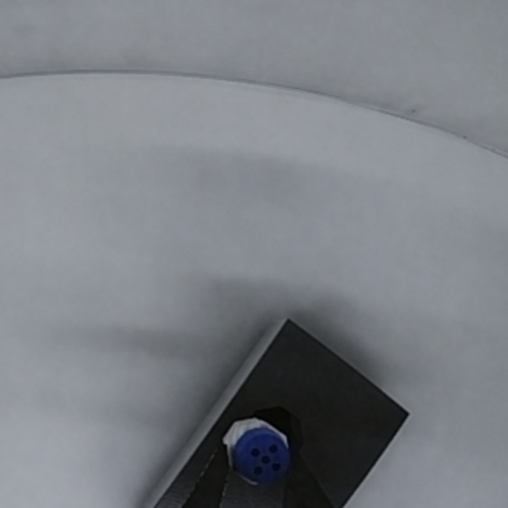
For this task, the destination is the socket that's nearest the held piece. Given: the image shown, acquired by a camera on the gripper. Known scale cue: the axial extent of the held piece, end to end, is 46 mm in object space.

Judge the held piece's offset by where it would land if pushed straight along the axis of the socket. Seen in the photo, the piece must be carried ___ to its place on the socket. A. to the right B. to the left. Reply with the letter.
A
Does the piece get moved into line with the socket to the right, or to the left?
right
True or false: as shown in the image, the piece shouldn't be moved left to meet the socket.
True
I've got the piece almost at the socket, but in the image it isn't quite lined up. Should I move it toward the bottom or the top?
top
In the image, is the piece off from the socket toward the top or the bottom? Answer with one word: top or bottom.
bottom
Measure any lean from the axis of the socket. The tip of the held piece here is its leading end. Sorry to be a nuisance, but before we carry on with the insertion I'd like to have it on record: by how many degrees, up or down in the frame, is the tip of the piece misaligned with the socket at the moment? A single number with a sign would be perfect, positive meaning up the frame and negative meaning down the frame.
-7°
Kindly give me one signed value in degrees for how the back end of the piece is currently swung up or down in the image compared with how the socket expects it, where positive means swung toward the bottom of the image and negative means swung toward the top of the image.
-7°
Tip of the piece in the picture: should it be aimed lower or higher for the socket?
higher
